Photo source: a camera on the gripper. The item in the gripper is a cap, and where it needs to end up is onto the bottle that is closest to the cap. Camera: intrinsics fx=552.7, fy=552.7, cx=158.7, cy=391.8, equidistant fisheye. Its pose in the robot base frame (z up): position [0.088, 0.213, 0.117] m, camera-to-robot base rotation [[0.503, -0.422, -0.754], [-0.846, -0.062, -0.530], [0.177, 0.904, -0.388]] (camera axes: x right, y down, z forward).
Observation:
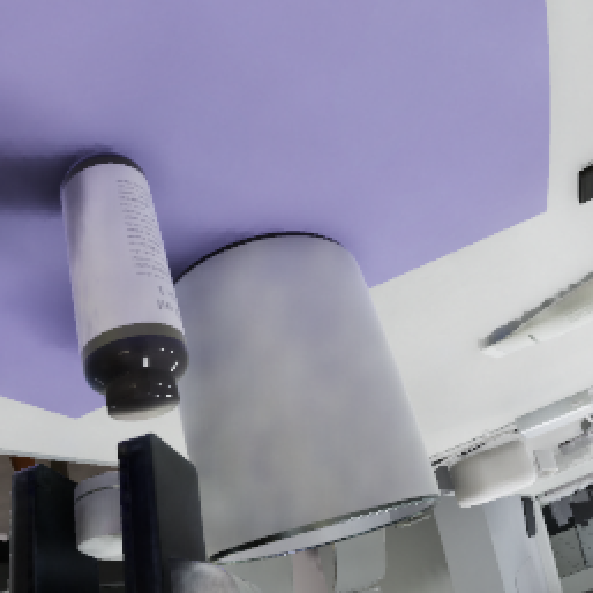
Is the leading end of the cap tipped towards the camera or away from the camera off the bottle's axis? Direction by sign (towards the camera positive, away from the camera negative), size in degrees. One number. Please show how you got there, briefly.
If it were straight, the cap would be seen about 76° from end-on
It's seen about 68° from end-on
Its tail end leans 76 - 68 = 8° towards the camera, so its leading end points away from the camera
Answer: -8
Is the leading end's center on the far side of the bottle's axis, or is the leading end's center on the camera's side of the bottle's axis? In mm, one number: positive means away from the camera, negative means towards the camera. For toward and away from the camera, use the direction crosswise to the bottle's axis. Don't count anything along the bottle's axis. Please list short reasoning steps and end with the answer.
Leading end at (123, 489), bottle at (143, 407)
Gap along the axis ≈ 15.6 mm
Pushed straight on, it lands at (112, 423)
Its miss has a component of 11.3 px away from the camera
Scale that way ≈ 1.61 px/mm
Offset = 11.3 / 1.61 = 7.0 mm
Answer: 7.0
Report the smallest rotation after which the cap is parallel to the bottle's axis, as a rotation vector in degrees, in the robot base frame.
[9, -5, 0]
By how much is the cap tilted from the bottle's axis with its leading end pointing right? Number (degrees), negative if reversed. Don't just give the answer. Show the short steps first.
Leading end at (123, 489)
10 mm back along its center line: (126, 533)
If it were straight, that would be at (131, 534)
The difference has a component of 4.3 px left
At about 4.69 px/mm, that's 4.3 / 4.69 = 0.9 mm
Its tail end leans asin(0.9 / 10) = 5° that way, so its leading end points right
Answer: 5
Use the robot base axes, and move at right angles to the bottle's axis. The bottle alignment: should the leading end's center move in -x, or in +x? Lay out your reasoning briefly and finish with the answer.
Move right ≈ 7.4 mm, along [0.52, -0.86, 0.00]
Move away from the camera ≈ -7.0 mm, along [-0.86, -0.52, 0.00]
x: 7.4 × 0.52 + -7.0 × -0.86 = 9.9 mm
Answer: +x
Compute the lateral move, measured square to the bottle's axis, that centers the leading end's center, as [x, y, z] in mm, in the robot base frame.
[9.8, -2.7, 0.0]
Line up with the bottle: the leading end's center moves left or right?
Right
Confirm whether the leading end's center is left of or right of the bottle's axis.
Left
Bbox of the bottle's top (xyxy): [108, 391, 179, 421]
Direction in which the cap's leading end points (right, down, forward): [-0.08, -0.84, 0.53]
